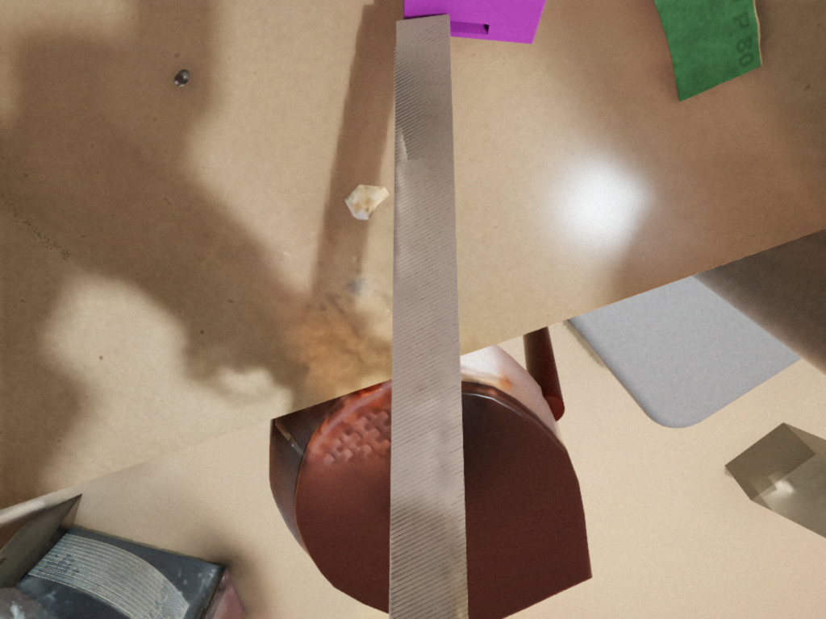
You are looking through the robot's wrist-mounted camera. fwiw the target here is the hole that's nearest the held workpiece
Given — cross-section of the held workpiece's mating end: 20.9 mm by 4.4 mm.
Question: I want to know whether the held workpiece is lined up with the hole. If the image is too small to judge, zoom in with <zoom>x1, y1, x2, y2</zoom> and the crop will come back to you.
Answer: <zoom>300, 0, 520, 220</zoom>
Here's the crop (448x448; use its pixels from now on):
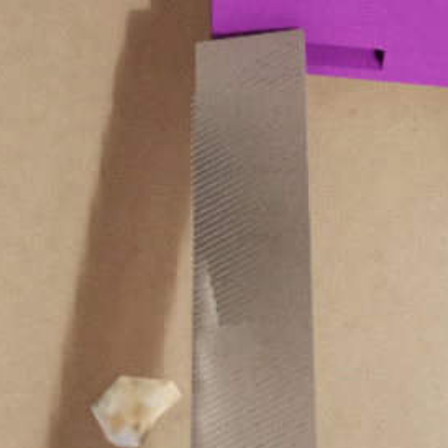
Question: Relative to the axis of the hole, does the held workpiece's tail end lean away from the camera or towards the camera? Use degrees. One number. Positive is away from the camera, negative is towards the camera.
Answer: 1.1
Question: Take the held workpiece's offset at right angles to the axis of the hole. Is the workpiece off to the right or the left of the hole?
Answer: It's off to the left.
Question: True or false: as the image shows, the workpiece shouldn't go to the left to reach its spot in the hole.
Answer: True
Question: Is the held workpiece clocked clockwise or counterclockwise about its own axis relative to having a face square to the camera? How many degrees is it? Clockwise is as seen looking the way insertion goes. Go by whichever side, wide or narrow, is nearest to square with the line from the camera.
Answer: Counterclockwise, 5.9°
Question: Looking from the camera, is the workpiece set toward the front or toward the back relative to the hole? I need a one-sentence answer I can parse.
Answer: It is set toward the front.
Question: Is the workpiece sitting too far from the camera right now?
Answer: No
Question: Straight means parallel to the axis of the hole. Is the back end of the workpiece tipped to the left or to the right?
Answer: right
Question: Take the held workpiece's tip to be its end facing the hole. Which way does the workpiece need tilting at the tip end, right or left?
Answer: Right
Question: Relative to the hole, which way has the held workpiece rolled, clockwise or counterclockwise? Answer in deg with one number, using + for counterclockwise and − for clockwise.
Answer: 7.4
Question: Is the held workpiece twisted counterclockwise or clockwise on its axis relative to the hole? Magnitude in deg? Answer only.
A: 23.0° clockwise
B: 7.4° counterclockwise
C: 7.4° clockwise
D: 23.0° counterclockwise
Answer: B
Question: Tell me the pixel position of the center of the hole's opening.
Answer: [324, 55]
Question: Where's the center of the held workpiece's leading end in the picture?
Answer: [250, 39]
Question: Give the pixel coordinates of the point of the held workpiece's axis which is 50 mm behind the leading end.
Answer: [250, 291]
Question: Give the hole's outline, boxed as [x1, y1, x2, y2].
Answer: [266, 39, 384, 70]
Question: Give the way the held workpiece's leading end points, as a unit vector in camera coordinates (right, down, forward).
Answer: [0.00, -0.98, 0.20]
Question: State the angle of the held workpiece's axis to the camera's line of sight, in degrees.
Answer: 52.3°
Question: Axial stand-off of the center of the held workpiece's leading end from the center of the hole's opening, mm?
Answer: 3 mm
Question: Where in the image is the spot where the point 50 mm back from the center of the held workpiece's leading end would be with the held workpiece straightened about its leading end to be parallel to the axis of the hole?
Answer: [224, 286]
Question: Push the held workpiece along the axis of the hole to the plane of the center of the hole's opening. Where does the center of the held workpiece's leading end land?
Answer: [252, 26]
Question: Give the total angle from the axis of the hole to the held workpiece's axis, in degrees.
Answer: 5.5°
